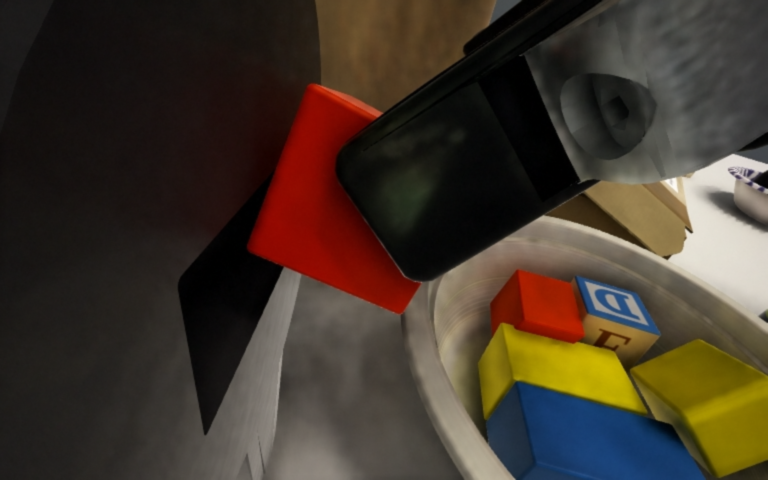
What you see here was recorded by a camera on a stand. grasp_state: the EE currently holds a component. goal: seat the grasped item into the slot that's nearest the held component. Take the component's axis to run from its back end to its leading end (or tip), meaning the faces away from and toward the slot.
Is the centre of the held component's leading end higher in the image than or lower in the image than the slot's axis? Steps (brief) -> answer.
Leading end at [312, 148], slot at [270, 241]
Gap along the axis ≈ 4.1 mm
Pushed straight in, it lands at [293, 145]
Its miss has a component of 99.2 px up in the image
Scale that way ≈ 4.7 px/mm
Offset = 99.2 / 4.7 = 21.1 mm
=> higher
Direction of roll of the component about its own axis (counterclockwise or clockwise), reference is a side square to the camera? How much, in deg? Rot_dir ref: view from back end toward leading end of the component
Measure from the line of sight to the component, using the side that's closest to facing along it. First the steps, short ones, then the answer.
Across its leading end, its midline runs from [291, 200] to [336, 90]
Square to the camera, that would run from [288, 202] to [337, 91]
So it's rolled about 11° counterclockwise
=> 11° counterclockwise
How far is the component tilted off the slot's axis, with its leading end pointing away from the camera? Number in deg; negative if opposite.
-4
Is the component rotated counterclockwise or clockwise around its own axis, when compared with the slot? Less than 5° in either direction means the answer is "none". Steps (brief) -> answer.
Across its leading end, its midline runs from [291, 200] to [336, 90]
Matched to the slot, that would run from [293, 197] to [334, 90]
So it's rolled about 9° clockwise
=> clockwise
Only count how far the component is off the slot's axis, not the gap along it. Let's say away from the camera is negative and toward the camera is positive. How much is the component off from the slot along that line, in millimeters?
-7.8 mm
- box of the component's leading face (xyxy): [243, 80, 348, 252]
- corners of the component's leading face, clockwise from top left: [307, 80], [348, 94], [314, 175], [243, 252]
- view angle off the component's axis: 83°
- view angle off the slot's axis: 76°
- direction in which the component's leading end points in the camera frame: [-0.89, -0.41, -0.18]
